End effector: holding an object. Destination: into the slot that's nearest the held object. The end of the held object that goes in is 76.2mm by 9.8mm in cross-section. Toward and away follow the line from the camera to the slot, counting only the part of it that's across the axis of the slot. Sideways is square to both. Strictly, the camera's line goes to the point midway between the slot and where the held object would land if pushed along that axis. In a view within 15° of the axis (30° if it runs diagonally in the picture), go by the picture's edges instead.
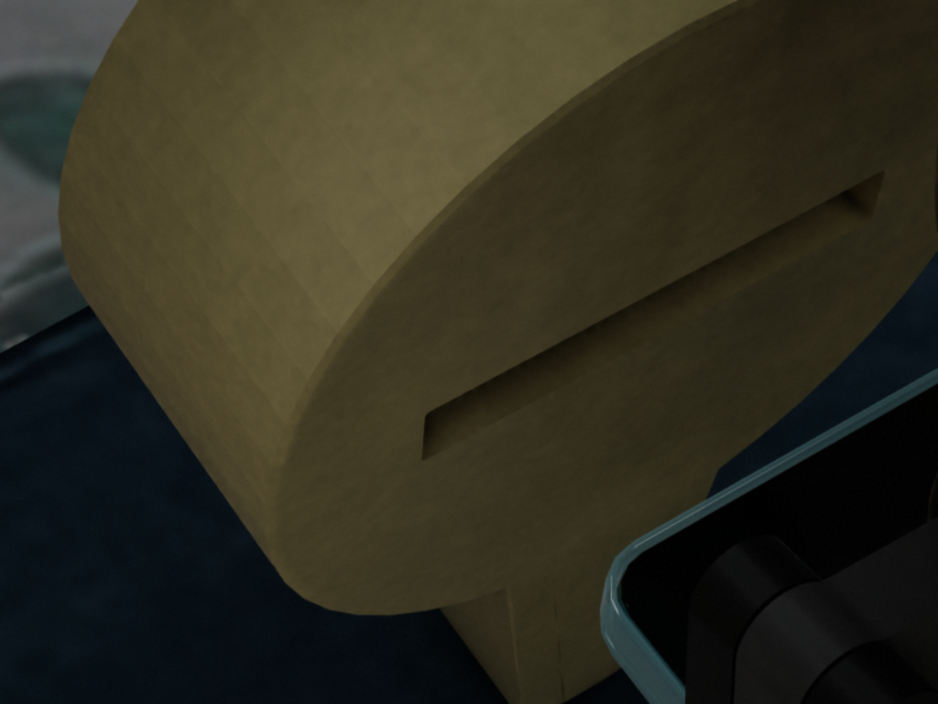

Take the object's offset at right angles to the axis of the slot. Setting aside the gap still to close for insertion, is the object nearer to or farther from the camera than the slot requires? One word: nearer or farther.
farther
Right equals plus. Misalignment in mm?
2.0 mm
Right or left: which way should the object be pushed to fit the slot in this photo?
It should be pushed to the left.
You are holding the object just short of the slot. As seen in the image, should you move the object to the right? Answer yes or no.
No
